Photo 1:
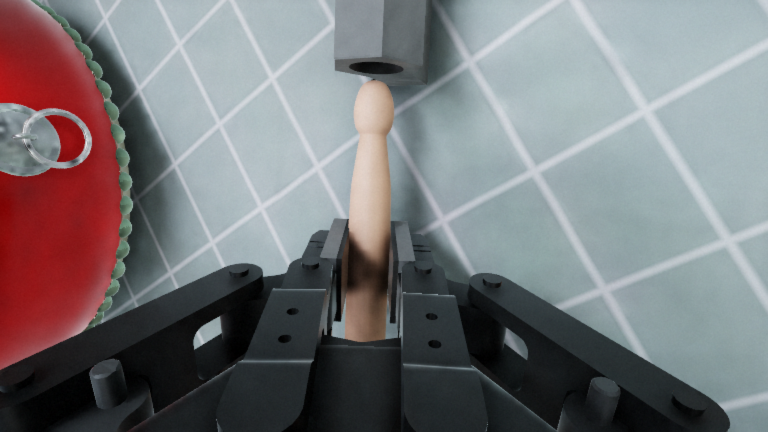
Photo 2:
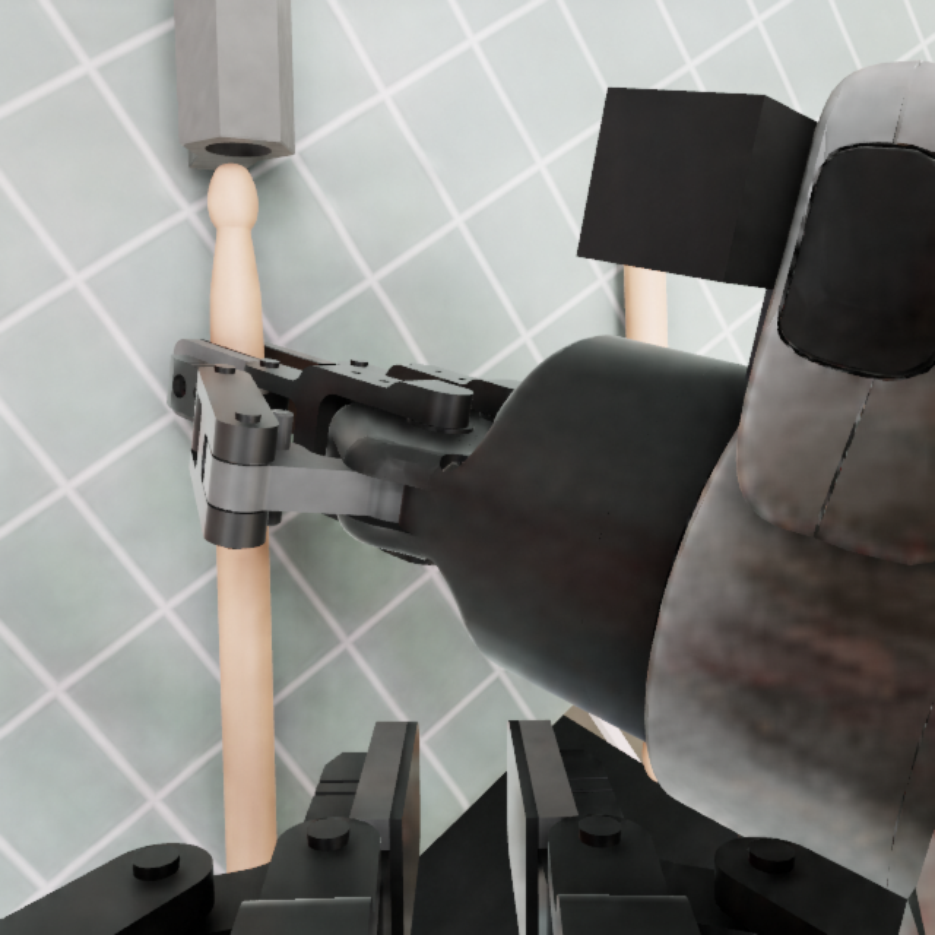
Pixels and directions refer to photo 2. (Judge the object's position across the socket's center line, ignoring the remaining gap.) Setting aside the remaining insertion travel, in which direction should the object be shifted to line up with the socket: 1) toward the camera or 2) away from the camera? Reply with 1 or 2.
1
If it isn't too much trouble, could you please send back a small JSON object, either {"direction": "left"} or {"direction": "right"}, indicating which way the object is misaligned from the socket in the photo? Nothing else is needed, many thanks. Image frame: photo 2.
{"direction": "left"}
